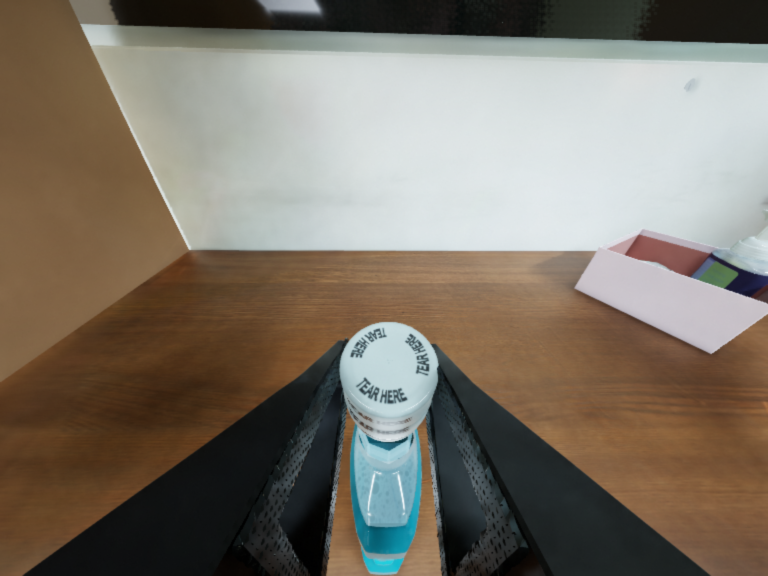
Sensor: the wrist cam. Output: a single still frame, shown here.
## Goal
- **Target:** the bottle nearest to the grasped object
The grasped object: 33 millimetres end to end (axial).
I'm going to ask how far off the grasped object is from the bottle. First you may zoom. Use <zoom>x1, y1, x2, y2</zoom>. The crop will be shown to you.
<zoom>290, 300, 510, 520</zoom>
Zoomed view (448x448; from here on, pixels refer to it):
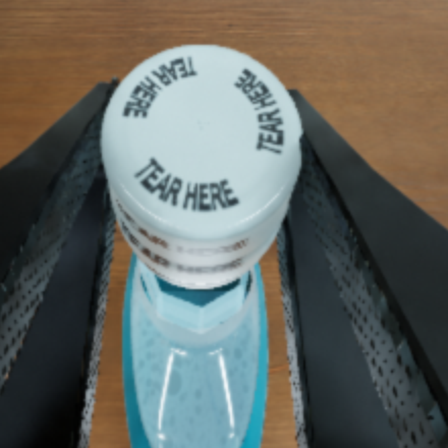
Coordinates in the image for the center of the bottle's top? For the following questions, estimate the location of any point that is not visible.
(197, 247)
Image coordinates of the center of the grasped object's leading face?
(198, 197)
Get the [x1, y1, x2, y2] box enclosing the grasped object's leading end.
[120, 123, 277, 289]
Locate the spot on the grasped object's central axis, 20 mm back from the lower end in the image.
(200, 157)
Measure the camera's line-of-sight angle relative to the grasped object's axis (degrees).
18
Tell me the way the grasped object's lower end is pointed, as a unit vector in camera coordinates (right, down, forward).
[0.00, 0.68, 0.73]
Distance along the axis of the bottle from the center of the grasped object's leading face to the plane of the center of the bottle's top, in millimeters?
21 mm
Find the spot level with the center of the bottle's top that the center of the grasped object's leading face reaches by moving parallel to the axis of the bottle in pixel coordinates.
(196, 245)
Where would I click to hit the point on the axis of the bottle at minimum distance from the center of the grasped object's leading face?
(199, 198)
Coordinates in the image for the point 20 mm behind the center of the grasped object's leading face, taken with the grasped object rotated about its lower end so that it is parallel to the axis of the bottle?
(201, 137)
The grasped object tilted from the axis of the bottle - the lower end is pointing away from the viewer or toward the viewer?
Away
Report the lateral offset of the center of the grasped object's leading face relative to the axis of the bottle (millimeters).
0
